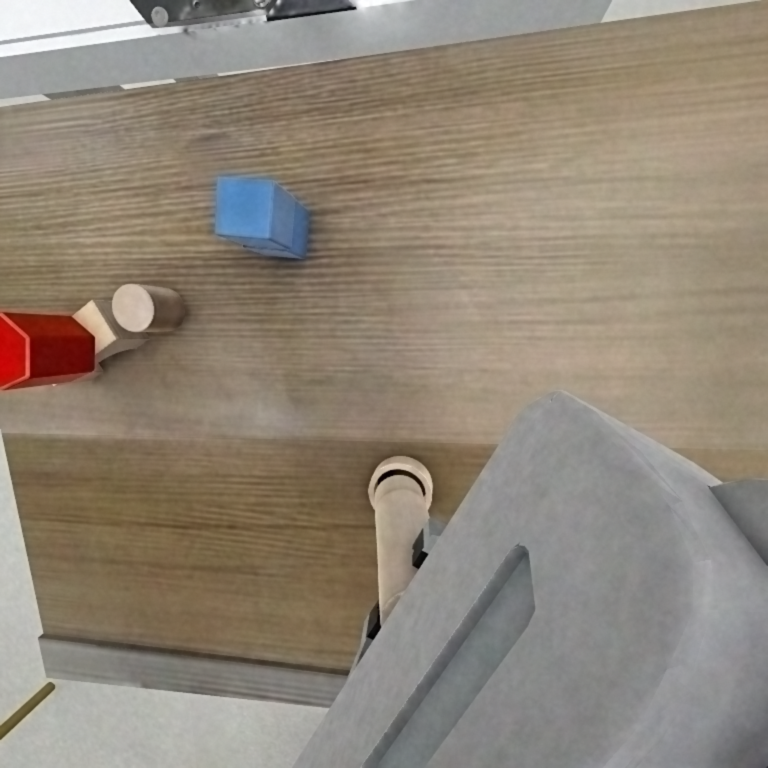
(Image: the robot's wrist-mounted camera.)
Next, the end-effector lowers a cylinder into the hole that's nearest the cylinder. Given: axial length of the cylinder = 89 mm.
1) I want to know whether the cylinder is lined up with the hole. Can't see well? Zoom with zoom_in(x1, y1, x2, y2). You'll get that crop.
zoom_in(280, 410, 490, 620)
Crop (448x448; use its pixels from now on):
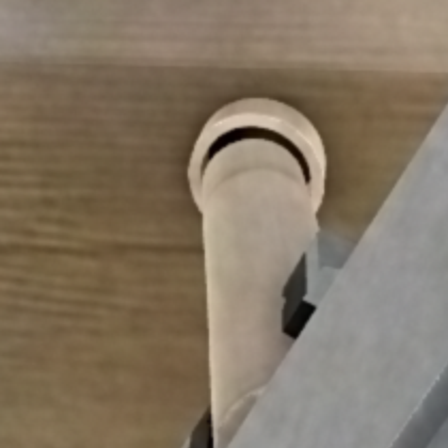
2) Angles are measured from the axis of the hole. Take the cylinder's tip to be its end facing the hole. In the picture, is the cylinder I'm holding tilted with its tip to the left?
Yes
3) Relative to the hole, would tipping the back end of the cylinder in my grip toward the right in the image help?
No
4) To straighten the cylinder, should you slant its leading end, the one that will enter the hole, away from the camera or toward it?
away
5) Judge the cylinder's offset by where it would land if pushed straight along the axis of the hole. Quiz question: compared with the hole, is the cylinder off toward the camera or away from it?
Toward it
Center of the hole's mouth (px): [255, 179]
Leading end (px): [253, 184]
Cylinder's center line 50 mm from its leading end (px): [271, 302]
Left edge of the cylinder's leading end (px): [202, 175]
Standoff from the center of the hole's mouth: 7.5 mm
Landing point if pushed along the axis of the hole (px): [256, 173]
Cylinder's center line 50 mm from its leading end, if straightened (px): [227, 283]
